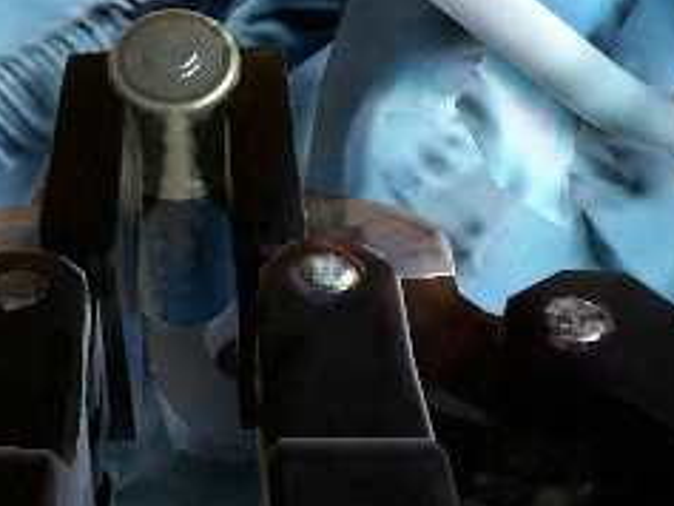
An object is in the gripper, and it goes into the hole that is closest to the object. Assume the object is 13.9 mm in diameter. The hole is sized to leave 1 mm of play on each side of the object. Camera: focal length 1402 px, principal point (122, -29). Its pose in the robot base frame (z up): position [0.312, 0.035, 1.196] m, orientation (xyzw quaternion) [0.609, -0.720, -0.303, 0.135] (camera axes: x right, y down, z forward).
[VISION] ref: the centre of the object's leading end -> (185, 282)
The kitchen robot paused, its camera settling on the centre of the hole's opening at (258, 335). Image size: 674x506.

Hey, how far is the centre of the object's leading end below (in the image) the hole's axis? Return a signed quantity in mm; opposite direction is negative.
+1.2

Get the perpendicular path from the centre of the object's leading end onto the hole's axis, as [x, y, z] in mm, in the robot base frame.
[-1.1, -9.7, -2.5]

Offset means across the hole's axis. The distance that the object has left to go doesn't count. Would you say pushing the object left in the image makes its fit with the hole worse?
Yes

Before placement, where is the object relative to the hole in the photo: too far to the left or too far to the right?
It's too far to the left.

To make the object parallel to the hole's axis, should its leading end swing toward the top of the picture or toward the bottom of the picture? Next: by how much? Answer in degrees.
up, 12 degrees

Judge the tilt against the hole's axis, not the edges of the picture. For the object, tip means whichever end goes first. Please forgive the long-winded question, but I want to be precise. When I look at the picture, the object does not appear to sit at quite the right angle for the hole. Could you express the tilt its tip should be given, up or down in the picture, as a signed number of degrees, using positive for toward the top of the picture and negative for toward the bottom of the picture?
+12°

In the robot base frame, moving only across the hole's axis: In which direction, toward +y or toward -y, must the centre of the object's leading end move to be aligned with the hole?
-y

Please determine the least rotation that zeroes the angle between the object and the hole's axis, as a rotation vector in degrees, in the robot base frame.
[-2, -12, -1]
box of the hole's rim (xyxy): [206, 283, 312, 389]
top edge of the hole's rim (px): (256, 283)
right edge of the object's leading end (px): (238, 281)
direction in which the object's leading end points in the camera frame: [0.06, 0.65, 0.76]

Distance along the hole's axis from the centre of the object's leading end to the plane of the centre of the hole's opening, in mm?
Hard to tell from nearly end-on: about 23 to 46 mm. A side view would settle it.
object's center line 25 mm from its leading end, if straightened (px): (177, 220)
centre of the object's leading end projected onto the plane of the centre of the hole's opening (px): (192, 344)
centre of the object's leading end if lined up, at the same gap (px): (261, 271)
